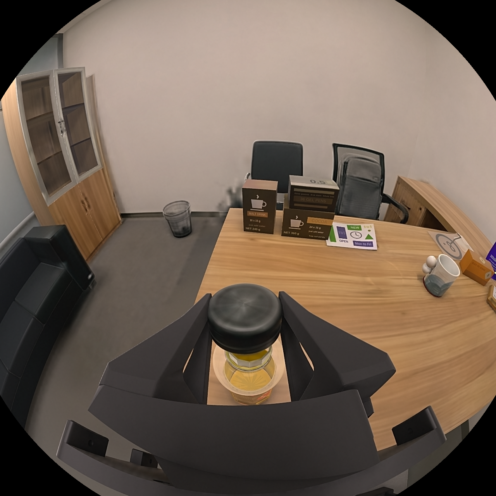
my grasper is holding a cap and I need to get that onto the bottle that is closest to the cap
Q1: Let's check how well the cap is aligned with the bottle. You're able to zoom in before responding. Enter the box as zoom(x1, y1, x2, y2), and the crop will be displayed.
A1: zoom(160, 240, 320, 400)
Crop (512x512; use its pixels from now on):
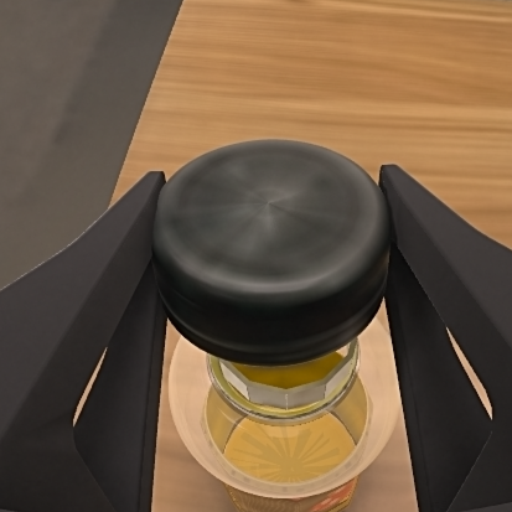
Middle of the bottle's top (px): (285, 324)
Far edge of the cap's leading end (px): (268, 199)
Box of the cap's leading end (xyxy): [158, 199, 385, 369]
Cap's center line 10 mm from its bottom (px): (269, 237)
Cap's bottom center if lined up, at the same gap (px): (282, 248)
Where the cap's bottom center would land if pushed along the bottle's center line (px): (276, 345)
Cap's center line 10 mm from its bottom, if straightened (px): (269, 248)
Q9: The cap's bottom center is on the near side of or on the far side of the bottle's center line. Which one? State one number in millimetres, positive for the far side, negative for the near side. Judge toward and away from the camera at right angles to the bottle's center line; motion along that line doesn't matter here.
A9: -5.5
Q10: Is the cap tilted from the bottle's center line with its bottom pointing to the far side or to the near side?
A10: Near side
